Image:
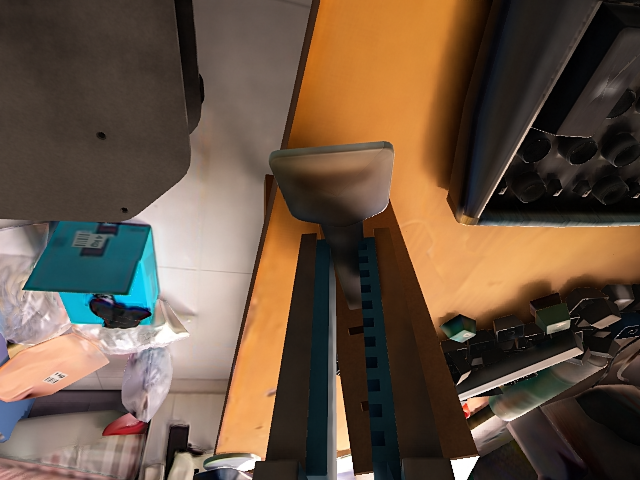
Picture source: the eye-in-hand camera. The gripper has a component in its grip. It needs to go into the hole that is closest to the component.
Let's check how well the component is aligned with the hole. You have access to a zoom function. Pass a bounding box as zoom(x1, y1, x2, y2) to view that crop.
zoom(300, 210, 470, 380)
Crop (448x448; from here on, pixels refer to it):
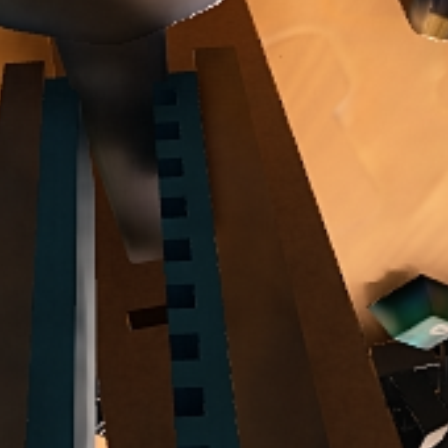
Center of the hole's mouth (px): (163, 314)
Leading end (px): (152, 255)
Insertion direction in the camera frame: [0.17, 0.66, 0.73]

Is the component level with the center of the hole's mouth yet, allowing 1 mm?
No
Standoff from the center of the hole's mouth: 18.3 mm
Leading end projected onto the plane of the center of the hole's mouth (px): (167, 332)
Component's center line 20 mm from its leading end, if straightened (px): (132, 147)

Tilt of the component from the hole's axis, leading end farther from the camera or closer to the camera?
Farther

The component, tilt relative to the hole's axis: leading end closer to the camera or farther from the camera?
Farther

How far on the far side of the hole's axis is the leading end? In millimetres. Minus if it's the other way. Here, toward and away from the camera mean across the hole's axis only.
-2.6

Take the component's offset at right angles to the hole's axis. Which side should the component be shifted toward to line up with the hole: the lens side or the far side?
the far side

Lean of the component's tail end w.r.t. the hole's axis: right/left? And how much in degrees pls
1 deg right

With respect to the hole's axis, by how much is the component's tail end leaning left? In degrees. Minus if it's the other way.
-1

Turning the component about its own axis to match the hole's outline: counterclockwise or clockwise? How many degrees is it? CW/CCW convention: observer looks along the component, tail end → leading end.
7 deg counterclockwise
